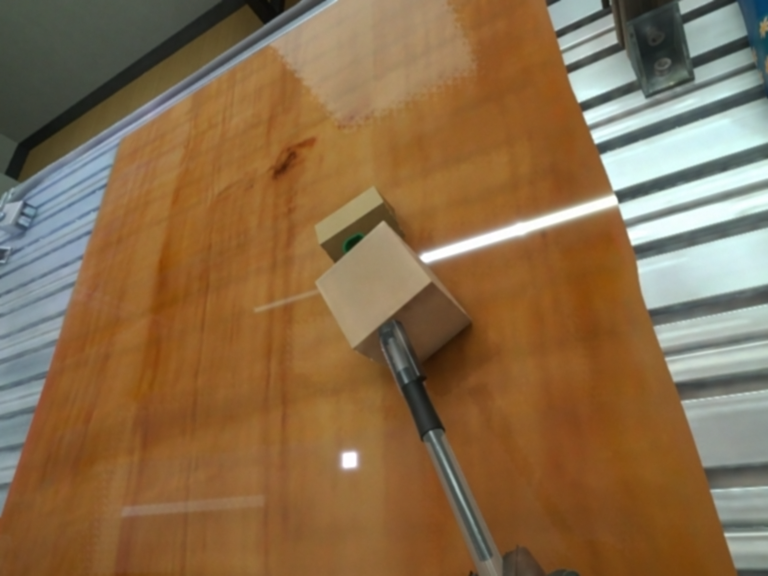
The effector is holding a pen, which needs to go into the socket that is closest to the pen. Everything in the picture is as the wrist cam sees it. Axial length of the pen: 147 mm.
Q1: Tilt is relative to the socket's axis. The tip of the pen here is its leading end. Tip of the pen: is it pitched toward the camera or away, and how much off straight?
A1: Toward, 11°
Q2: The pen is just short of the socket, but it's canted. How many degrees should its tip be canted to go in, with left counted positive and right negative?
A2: -2°
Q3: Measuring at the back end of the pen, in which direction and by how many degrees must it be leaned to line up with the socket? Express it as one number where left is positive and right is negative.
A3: +2°
